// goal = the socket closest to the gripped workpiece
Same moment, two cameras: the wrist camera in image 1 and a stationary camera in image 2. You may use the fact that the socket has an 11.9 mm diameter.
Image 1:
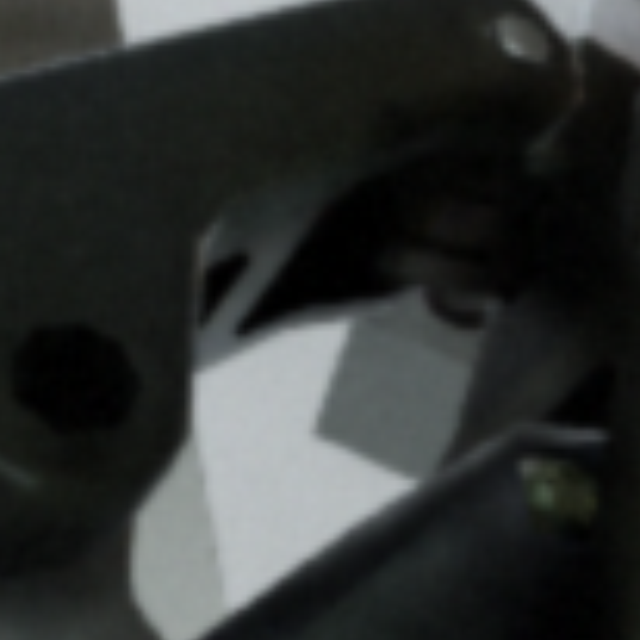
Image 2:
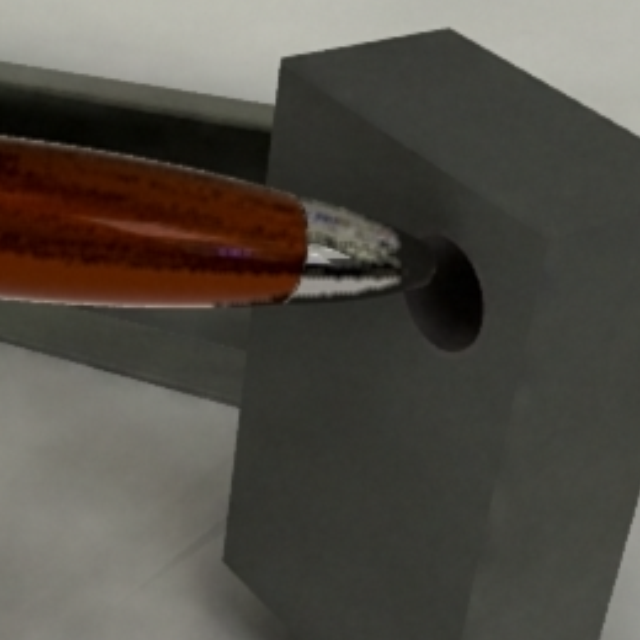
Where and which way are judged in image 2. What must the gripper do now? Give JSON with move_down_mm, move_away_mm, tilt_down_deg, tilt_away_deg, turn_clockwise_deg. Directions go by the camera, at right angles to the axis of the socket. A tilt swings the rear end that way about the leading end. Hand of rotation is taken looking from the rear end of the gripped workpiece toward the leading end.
{"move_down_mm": 3.0, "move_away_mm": 3.4, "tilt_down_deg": 20, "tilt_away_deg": -6, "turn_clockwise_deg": 0}
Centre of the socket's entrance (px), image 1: [463, 301]
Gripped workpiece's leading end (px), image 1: [455, 299]
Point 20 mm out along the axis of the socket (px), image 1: [506, 195]
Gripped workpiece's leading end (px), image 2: [428, 265]
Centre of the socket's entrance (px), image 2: [442, 293]
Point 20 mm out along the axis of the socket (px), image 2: [275, 346]
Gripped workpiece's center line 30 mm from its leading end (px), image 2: [124, 231]
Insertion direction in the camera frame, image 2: [0.76, -0.23, 0.61]
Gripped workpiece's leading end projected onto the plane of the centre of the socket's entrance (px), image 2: [454, 257]
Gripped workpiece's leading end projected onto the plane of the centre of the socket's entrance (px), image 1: [448, 316]
